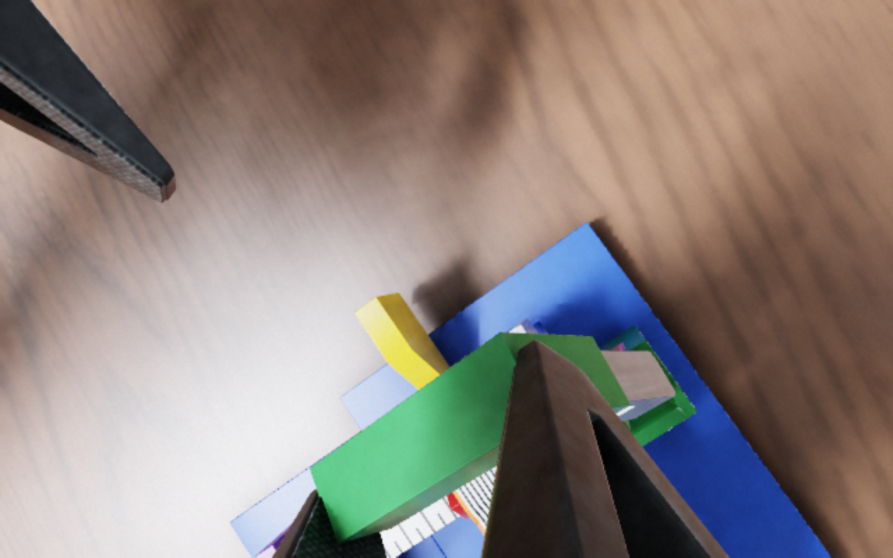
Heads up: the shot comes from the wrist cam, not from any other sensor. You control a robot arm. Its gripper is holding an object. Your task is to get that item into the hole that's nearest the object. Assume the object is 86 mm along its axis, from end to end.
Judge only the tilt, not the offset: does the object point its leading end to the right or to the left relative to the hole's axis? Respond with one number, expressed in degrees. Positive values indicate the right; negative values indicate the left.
+26

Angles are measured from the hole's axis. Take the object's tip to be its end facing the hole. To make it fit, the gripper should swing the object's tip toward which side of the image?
Left

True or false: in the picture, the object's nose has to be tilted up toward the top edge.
True

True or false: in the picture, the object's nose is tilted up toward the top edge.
False

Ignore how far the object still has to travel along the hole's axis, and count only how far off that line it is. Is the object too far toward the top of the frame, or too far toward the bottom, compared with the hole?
Too far toward the top

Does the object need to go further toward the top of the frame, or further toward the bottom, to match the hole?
Further toward the bottom

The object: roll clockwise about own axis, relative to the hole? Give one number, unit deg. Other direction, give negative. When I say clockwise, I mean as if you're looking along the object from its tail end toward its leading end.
+2
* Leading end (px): (649, 384)
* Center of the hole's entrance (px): (637, 397)
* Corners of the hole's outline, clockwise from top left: (598, 390), (644, 360), (676, 405), (630, 435)
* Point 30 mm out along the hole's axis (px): (645, 420)

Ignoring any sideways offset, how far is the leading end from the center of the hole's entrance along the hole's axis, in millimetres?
Hard to tell when looking along the axis: roughly 0 to 17 mm. A side view would settle it.
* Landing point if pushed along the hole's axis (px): (647, 379)
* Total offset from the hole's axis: 6 mm
